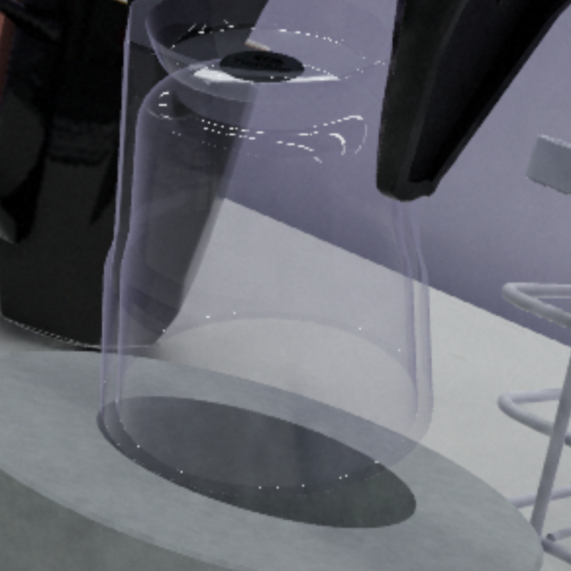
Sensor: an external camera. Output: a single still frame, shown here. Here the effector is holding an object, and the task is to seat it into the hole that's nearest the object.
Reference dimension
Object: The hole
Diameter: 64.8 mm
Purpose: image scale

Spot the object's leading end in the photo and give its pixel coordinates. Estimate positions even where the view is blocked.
(269, 395)

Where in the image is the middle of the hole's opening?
(261, 457)

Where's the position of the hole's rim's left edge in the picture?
(99, 410)

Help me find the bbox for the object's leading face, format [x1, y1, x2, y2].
[100, 311, 433, 497]

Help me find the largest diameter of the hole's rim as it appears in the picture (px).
332 px

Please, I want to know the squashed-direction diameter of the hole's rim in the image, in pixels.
97 px

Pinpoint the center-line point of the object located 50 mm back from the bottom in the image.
(268, 154)

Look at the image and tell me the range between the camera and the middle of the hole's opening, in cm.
27.3 cm

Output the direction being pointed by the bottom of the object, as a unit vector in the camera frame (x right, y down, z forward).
[-0.10, 0.78, 0.62]

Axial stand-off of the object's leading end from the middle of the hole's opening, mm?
13 mm

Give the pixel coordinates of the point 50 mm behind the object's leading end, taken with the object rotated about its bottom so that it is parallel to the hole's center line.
(344, 144)

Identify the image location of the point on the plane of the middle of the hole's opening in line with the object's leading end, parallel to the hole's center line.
(251, 458)

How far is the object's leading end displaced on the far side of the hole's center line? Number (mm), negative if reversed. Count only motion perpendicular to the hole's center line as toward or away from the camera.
-2

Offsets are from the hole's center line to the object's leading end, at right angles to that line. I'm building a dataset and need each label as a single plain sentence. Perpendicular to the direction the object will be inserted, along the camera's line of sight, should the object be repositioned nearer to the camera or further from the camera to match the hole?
It should be repositioned further from the camera.

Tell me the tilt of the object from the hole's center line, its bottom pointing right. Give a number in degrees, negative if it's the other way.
13.5

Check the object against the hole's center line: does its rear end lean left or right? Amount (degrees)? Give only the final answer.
Left, 13.5°

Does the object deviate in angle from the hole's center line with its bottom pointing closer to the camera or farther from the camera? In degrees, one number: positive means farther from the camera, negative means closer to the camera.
20.9

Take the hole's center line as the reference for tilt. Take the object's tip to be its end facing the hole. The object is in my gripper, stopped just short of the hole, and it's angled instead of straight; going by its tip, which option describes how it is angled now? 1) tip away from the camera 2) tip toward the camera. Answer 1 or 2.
1

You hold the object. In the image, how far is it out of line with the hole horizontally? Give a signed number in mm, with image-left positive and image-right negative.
+2 mm
